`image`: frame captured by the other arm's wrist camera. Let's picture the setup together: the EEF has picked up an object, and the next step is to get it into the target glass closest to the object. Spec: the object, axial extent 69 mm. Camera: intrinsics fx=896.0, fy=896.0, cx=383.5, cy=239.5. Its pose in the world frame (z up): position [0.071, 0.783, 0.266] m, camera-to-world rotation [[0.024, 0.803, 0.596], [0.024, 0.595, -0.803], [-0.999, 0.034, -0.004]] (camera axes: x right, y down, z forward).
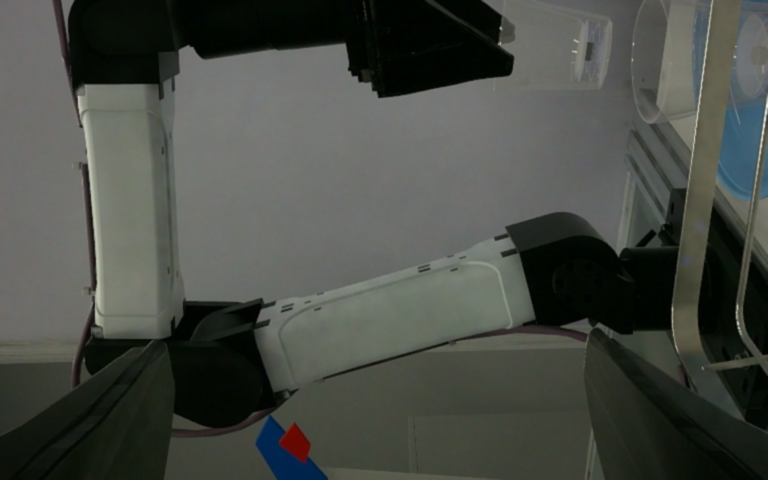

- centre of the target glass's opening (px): [649, 59]
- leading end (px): [605, 53]
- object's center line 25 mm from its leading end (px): [566, 49]
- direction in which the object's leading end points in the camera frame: [0.99, 0.12, -0.09]
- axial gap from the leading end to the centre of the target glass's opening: 25.5 mm
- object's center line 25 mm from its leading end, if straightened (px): [566, 54]
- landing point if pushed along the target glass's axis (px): [644, 51]

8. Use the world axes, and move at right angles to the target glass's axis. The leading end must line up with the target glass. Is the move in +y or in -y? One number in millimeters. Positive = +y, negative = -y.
11.8

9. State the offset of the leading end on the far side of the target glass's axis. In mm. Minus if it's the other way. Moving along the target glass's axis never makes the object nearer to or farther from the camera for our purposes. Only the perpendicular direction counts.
10.9

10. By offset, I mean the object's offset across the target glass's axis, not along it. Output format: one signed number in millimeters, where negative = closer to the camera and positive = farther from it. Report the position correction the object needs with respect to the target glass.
-10.9

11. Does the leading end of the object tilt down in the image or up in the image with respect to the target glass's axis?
down

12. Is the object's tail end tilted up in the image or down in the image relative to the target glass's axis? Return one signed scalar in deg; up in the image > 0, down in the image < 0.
7.4

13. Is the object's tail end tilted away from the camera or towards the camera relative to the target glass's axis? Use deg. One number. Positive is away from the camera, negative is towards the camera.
6.8

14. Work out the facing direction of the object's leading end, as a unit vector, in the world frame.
[0.07, 0.16, -0.98]

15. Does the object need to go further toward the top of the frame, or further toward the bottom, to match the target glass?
Further toward the bottom

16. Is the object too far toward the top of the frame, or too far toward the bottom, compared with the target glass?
Too far toward the top
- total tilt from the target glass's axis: 10.1 deg
